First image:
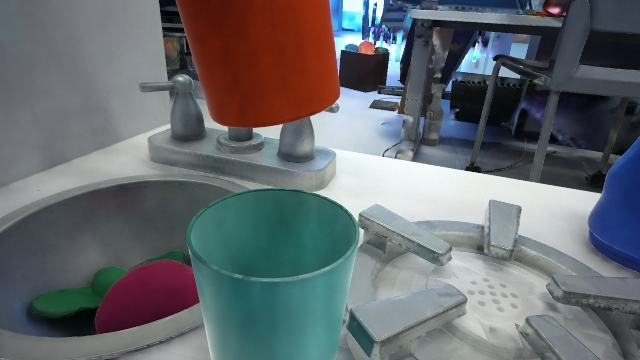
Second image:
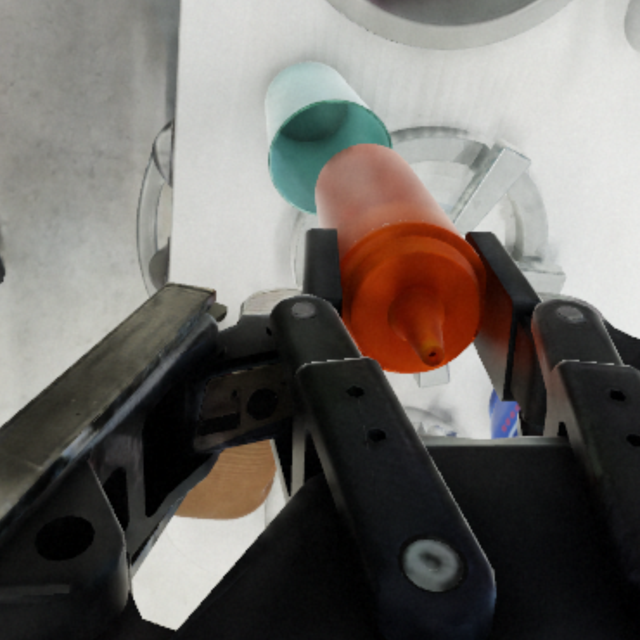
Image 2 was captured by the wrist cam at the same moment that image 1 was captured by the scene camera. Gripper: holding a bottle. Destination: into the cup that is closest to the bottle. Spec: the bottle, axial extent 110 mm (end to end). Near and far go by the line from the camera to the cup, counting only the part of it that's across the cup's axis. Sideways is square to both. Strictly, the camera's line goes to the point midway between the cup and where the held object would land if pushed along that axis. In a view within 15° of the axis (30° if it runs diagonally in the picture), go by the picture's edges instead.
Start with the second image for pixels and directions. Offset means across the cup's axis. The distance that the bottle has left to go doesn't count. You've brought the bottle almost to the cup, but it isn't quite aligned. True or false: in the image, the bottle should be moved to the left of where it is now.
True

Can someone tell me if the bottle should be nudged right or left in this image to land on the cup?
It should be nudged left.

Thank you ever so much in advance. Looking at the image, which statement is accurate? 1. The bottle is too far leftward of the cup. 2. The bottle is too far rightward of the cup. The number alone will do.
2

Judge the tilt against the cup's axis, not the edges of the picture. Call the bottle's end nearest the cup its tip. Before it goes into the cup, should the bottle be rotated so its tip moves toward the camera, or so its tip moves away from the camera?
It should be rotated so its tip moves toward the camera.

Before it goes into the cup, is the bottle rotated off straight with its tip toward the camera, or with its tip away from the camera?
It's rotated with its tip away from the camera.

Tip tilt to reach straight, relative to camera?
11.4° toward the camera.
